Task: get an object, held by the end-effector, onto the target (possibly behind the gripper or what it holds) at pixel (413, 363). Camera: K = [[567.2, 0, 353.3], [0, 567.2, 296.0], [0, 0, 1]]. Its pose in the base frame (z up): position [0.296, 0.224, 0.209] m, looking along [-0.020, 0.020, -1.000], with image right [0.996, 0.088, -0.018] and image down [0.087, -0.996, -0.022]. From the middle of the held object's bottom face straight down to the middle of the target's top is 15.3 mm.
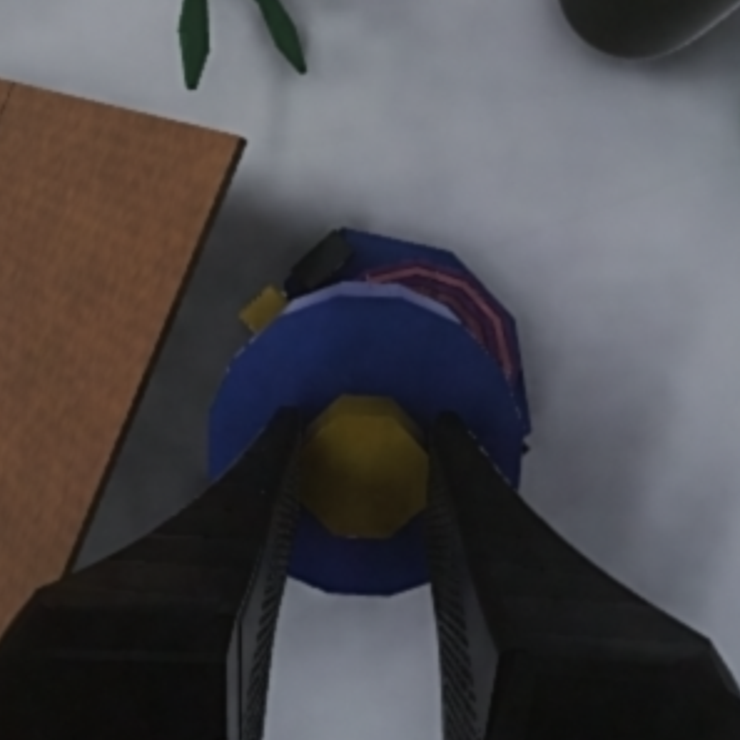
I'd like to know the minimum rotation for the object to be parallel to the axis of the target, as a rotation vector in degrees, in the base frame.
[-9, 0, 0]
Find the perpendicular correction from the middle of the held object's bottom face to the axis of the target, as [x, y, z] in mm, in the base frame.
[13.5, 12.8, 0.0]
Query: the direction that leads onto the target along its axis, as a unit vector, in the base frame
[0.00, 0.00, -1.00]
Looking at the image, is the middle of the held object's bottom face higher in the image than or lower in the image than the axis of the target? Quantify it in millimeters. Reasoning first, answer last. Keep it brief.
Leading end at [365, 411], target at [413, 363]
Gap along the axis ≈ 15.3 mm
Pushed straight on, it lands at [364, 402]
Its miss has a component of 39.1 px down in the image
Scale that way ≈ 3.38 px/mm
Offset = 39.1 / 3.38 = 11.6 mm
=> Lower, 11.6 mm
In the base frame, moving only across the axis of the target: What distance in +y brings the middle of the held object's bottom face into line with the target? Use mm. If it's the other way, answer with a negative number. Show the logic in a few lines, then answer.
Move right ≈ 14.5 mm, along [1.00, 0.09, 0.00]
Move down in the image ≈ -11.6 mm, along [0.09, -1.00, 0.00]
y: 14.5 × 0.09 + -11.6 × -1.0 = 12.9 mm
=> 12.9
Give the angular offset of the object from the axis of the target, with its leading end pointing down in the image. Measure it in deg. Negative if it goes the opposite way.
-9
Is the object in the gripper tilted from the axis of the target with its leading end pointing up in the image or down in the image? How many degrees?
Up, 9°
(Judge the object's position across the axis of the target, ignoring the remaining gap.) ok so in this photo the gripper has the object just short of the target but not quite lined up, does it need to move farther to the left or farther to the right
farther to the right
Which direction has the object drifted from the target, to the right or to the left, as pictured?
It has drifted to the left.
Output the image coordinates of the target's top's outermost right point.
[520, 363]
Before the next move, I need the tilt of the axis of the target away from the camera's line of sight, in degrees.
7°
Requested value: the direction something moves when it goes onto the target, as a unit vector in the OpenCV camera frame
[0.02, 0.02, 1.00]
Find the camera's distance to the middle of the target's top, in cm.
17.1 cm
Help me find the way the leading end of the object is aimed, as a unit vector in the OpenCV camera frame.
[0.03, -0.14, 0.99]
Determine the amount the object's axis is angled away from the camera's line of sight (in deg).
19°
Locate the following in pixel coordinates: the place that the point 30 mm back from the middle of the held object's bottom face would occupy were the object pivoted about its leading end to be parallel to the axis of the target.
[365, 437]
